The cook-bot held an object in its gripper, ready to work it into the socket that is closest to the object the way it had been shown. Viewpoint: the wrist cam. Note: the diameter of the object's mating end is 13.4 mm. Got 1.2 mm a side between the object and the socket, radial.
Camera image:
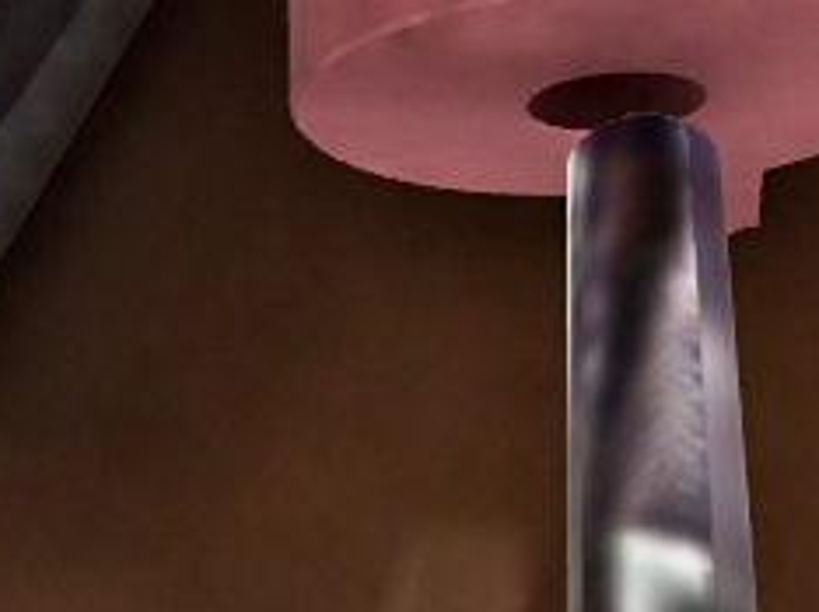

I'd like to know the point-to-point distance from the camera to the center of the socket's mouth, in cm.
21.0 cm
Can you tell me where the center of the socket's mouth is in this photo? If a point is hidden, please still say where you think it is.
(617,102)
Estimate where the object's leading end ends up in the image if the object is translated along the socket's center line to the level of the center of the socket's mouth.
(640,93)
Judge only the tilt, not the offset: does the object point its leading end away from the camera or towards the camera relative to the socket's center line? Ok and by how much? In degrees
21.0° away
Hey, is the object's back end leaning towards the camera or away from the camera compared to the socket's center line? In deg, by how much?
21.0° towards
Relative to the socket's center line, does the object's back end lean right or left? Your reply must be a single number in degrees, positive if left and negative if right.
+1.3
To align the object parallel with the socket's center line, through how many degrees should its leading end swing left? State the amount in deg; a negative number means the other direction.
+1.3
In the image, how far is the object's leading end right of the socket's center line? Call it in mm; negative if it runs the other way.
+2
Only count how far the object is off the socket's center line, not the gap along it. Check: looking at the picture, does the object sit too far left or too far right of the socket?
Too far right
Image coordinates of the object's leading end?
(643,142)
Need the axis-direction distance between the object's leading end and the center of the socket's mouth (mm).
4
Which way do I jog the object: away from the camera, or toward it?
away
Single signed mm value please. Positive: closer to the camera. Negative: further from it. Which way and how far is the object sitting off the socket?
2
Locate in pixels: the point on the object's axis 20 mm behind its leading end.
(651,339)
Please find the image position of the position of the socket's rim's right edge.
(708,95)
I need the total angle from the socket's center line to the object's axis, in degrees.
21.0
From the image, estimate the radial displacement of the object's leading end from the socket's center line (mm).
3
